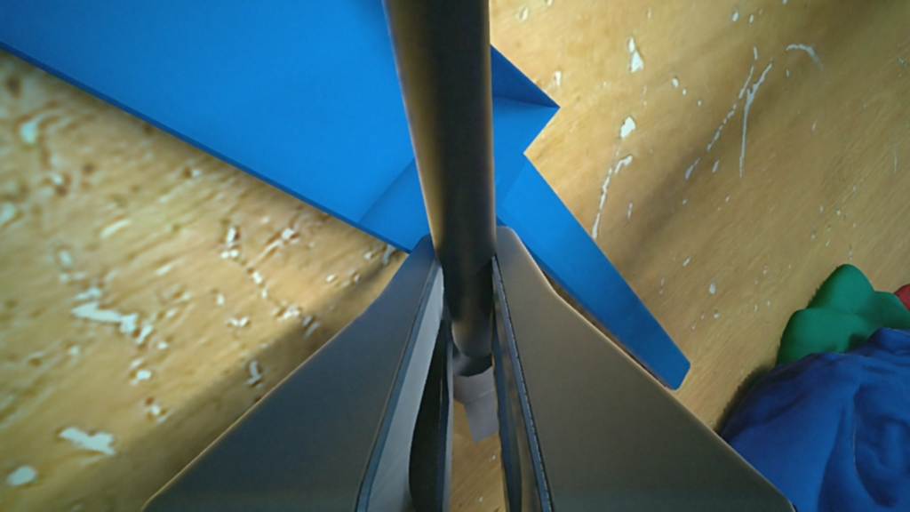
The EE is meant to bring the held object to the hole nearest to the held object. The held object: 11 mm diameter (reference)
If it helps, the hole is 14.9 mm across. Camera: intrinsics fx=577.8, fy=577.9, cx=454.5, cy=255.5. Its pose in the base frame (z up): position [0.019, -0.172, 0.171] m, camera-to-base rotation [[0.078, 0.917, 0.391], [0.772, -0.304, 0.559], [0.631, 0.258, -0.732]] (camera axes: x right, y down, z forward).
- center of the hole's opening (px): (468, 350)
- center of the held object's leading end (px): (476, 338)
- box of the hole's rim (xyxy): [438, 326, 499, 376]
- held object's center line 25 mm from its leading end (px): (471, 292)
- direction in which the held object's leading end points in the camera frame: [0.08, 0.50, 0.86]
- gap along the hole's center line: 2.0 mm
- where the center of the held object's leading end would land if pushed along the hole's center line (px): (477, 342)
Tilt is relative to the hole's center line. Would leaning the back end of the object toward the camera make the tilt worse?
Yes
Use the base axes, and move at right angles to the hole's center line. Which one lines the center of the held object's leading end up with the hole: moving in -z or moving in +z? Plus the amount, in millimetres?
0.0 mm
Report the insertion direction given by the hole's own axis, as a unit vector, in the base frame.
[0.93, 0.28, -0.22]
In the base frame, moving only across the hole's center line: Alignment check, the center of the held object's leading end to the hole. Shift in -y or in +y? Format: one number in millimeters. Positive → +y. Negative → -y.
-2.9
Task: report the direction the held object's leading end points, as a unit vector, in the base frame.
[0.80, 0.39, -0.46]
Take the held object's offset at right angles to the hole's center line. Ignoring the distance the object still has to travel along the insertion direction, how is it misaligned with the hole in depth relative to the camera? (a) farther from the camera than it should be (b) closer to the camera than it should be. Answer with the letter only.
a
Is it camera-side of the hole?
No.
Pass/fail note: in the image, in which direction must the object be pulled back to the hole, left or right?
Left
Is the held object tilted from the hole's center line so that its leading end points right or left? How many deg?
1 degree left
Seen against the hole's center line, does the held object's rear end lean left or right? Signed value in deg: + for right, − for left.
1
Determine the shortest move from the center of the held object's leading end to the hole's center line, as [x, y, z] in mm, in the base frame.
[0.9, -2.9, 0.0]
